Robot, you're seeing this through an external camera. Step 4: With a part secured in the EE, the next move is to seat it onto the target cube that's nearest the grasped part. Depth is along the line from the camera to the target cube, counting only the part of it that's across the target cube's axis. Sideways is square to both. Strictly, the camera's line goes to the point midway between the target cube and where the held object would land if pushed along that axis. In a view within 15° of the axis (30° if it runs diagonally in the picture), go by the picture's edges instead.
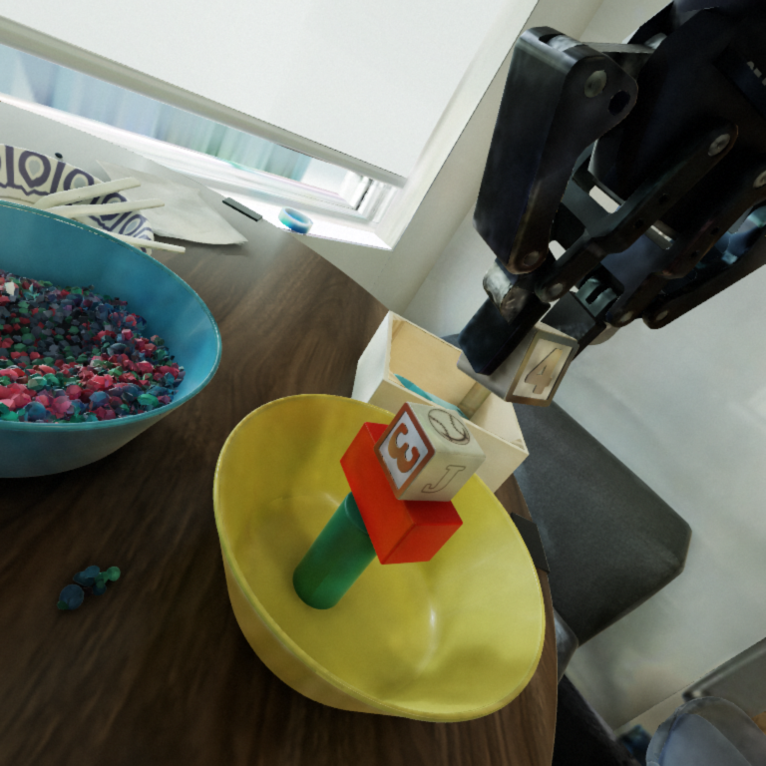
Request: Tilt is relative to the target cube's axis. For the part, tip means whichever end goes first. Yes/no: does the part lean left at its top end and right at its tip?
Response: yes
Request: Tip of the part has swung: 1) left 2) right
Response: 2
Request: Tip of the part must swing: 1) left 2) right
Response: 1
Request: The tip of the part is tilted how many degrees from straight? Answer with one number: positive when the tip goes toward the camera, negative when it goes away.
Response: +7°
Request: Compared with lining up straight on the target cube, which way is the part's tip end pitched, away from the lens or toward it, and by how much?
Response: Toward the lens, 7°
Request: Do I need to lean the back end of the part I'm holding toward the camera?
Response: Yes.
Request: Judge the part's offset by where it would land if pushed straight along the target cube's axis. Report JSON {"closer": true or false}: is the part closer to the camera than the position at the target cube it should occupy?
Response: {"closer": false}
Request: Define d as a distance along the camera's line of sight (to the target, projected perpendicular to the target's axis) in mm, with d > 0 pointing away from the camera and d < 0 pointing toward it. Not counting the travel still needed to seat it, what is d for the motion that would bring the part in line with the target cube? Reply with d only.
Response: -12
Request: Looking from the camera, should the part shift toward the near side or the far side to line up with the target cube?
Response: Near side
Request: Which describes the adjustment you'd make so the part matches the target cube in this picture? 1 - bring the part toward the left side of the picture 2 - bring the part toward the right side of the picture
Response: 1
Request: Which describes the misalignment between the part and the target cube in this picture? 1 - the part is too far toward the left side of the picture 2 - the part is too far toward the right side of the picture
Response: 2
